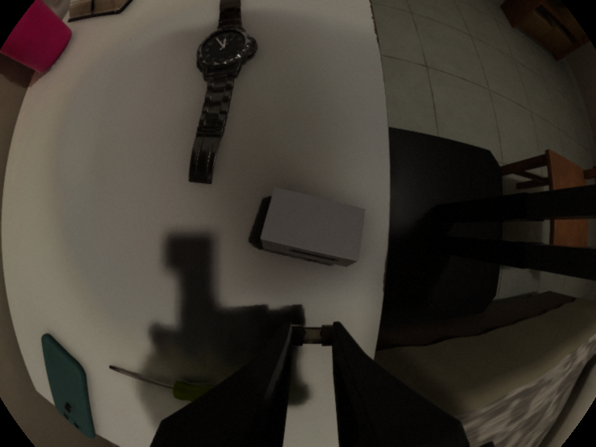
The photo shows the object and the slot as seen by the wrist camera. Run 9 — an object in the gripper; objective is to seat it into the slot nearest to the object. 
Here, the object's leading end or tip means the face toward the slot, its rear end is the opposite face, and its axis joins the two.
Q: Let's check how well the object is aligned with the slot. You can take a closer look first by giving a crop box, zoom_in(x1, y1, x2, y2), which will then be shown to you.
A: zoom_in(230, 220, 390, 380)
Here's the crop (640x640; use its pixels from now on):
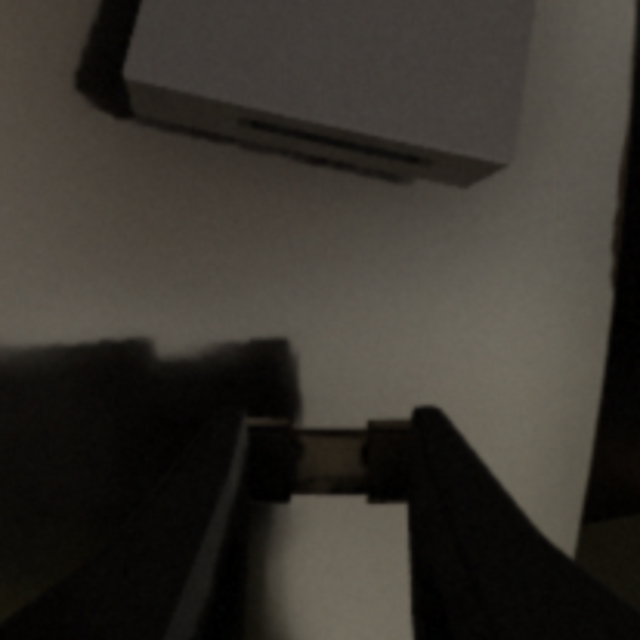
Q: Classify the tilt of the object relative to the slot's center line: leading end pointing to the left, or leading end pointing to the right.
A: left
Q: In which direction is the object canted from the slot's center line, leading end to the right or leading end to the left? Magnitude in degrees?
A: left, 11°
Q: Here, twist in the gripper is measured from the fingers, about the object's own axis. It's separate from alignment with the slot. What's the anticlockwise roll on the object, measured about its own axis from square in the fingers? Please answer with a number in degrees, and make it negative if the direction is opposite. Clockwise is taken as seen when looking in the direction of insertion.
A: -1
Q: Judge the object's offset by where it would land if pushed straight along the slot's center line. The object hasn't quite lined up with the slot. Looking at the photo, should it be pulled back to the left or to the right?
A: It should be pulled back to the left.
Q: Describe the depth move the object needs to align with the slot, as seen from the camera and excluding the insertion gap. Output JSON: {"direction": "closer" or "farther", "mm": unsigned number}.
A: {"direction": "closer", "mm": 3}
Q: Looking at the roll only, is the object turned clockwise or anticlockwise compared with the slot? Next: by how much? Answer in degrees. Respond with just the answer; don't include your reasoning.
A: anticlockwise, 8°
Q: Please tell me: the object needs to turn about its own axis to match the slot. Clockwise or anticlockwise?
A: clockwise
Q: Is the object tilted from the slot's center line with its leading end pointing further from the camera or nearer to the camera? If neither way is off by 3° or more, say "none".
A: further
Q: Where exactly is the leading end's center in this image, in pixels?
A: (329, 419)
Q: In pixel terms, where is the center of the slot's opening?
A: (335, 142)
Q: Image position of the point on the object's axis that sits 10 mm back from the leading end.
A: (328, 500)
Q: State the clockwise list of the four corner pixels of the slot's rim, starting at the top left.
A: (252, 120), (422, 158), (414, 163), (250, 127)
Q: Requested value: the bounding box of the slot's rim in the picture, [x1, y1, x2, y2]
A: [250, 120, 422, 163]
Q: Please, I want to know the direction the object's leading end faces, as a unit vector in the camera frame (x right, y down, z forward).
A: [0.02, -0.87, 0.49]
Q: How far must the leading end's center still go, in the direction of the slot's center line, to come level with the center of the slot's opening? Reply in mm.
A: 34 mm
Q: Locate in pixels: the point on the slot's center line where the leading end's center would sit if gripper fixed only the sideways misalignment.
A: (278, 411)
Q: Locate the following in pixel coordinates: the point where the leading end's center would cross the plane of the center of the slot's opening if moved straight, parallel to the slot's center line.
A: (383, 156)
